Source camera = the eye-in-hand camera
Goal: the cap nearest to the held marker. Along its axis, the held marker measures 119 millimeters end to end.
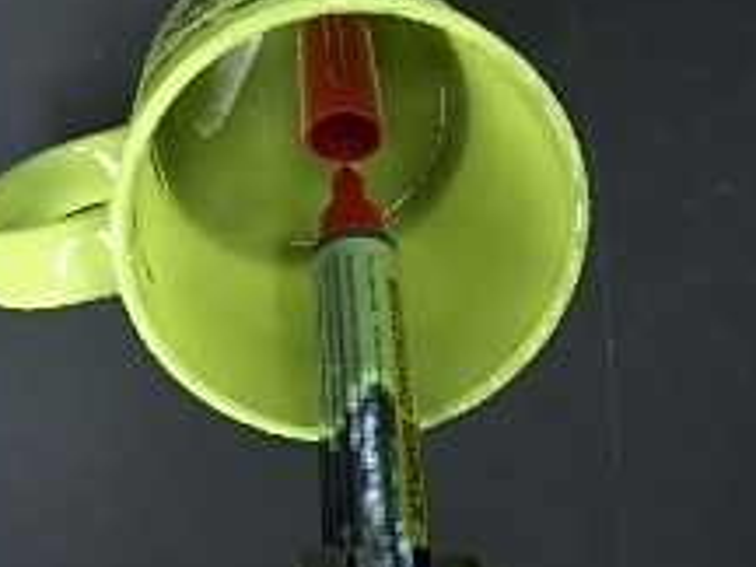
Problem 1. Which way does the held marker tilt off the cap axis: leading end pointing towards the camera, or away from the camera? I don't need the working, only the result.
away
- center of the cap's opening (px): x=343, y=136
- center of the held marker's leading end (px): x=345, y=164
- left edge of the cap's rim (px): x=309, y=139
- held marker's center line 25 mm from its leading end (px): x=353, y=247
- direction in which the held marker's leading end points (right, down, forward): [0.04, -0.85, 0.52]
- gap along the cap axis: 6.8 mm
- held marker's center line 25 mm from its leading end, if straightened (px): x=353, y=256
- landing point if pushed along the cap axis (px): x=343, y=142
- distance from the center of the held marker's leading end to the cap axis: 1.6 mm
